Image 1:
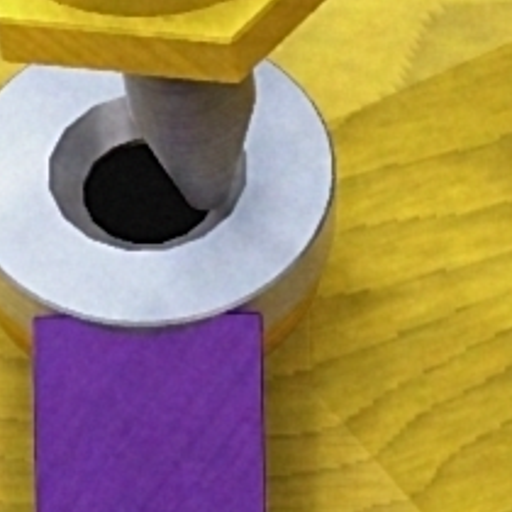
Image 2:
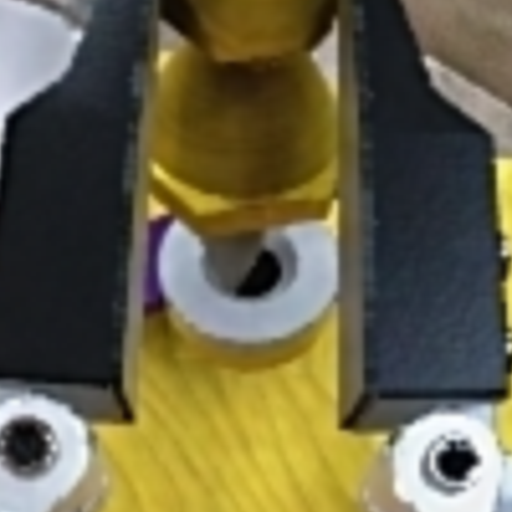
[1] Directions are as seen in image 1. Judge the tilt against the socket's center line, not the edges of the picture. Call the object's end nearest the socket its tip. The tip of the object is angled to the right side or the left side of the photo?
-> It is angled to the right side.
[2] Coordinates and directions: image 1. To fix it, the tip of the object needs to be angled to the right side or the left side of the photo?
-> It needs to be angled to the left side.
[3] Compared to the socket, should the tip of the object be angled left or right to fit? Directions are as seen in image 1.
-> Left.
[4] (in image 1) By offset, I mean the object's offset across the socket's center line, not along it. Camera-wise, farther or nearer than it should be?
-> Nearer
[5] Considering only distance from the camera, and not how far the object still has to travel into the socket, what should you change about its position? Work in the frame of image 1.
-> Move it farther from the camera
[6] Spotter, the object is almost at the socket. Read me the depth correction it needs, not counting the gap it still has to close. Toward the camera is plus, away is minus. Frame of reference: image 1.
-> -3.0 mm
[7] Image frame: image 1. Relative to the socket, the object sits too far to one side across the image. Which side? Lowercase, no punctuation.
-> right
